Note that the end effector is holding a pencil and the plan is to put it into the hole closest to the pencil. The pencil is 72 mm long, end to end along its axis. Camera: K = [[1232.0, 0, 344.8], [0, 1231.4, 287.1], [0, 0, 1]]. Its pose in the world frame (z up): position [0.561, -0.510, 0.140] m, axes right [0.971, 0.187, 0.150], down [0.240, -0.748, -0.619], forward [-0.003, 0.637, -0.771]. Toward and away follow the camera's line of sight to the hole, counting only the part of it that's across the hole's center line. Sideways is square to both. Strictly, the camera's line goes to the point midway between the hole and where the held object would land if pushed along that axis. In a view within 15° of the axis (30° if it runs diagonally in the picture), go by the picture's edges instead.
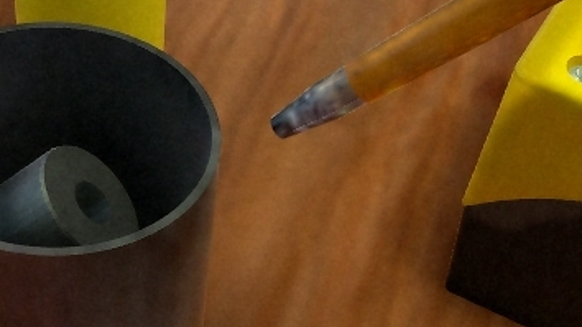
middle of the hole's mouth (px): (93, 202)
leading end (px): (278, 128)
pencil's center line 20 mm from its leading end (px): (407, 55)
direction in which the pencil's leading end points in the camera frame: [-0.80, 0.38, 0.47]
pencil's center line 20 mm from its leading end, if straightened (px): (406, 47)
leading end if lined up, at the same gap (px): (268, 88)
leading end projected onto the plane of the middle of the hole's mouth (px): (99, 240)
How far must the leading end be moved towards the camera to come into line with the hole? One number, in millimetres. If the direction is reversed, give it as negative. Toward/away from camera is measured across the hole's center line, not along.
-4.0
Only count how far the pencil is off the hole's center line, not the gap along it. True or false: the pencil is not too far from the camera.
True
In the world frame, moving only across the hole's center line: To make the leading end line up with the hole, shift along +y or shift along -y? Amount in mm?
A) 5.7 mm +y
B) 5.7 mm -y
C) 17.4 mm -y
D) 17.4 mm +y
A
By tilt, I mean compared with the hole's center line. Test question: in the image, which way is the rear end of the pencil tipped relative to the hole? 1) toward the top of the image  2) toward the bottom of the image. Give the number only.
2
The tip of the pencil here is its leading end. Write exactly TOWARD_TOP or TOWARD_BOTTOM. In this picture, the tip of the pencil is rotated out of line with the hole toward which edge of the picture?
TOWARD_TOP
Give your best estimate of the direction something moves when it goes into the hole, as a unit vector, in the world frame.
[-0.67, -0.20, -0.71]
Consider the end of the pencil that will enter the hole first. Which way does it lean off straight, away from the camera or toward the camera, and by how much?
Away from the camera, 3.4°
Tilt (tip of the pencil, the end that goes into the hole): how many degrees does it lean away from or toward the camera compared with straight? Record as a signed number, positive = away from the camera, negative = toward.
3.4°
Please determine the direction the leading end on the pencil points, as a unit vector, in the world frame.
[-0.69, -0.13, -0.72]
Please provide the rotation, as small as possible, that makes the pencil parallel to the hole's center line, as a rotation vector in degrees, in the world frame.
[-3, -1, 3]
